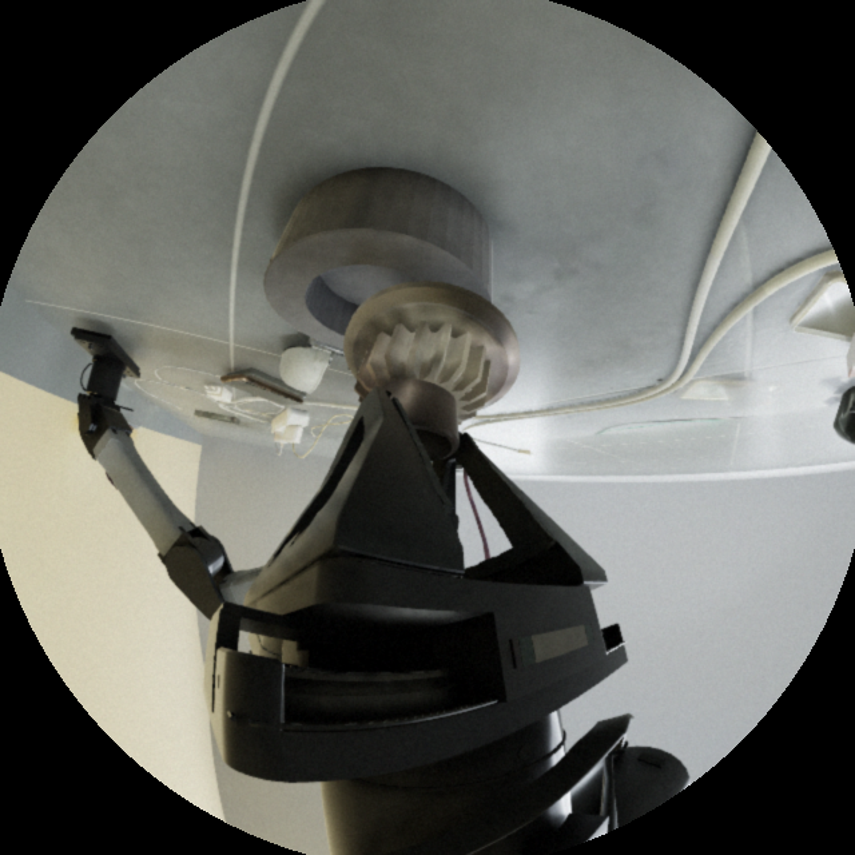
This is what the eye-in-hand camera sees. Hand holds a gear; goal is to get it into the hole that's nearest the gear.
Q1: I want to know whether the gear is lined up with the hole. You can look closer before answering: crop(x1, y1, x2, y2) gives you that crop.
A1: crop(180, 170, 640, 630)
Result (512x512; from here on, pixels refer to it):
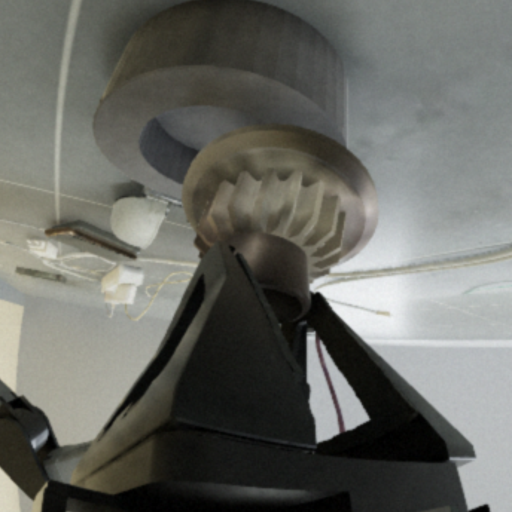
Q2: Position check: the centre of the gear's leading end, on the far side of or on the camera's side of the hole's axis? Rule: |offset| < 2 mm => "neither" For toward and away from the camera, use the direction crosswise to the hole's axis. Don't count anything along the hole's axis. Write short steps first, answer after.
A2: Leading end at [279, 206], hole at [216, 158]
Gap along the axis ≈ 33.5 mm
Pushed straight in, it lands at [286, 139]
Its miss has a component of 28.8 px towards the camera
Scale that way ≈ 1.11 px/mm
Offset = 28.8 / 1.11 = 25.9 mm
=> Camera's side
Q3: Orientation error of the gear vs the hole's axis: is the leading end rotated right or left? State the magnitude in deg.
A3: 6° right
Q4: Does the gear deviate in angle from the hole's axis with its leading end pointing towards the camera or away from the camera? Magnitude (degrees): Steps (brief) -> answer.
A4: If it were straight, the gear would be seen about 66° from end-on
It's seen about 46° from end-on
Its tail end leans 66 - 46 = 20° towards the camera, so its leading end points away from the camera
=> 20° away
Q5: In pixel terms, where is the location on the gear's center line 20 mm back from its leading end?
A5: [272, 245]
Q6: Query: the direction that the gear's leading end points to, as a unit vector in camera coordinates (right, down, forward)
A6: [0.14, -0.85, 0.50]
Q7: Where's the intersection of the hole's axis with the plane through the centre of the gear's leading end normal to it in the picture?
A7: [205, 218]
